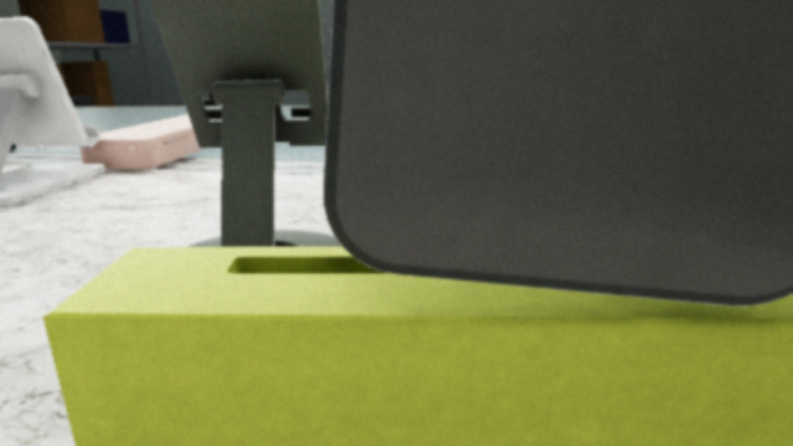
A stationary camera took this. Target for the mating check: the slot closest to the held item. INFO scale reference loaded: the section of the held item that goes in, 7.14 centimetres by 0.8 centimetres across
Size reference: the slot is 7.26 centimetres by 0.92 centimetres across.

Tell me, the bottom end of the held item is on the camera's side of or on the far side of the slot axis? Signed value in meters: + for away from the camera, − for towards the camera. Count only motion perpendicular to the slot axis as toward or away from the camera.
-0.0147

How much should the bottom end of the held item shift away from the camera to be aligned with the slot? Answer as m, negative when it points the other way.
0.0147

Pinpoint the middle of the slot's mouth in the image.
[414, 264]

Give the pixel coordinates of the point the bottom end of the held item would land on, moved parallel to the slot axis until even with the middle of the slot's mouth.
[548, 310]

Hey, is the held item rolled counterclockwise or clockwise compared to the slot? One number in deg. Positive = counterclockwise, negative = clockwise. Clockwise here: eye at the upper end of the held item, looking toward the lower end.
-2

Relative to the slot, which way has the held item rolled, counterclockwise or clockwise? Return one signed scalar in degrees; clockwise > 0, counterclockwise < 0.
2

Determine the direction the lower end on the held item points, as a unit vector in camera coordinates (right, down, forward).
[-0.06, 0.95, 0.30]

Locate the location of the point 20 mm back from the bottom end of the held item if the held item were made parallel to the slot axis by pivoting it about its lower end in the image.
[568, 152]

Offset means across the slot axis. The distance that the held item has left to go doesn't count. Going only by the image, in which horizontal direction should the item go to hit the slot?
Leftward

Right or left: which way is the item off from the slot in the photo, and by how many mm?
Right, 22.7 mm

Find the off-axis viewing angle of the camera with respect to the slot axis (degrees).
68

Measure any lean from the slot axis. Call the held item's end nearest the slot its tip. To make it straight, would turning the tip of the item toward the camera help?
No

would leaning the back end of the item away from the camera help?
no

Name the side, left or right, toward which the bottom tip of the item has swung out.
left

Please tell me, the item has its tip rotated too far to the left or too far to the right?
Too far to the left.

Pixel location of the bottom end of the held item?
[551, 284]
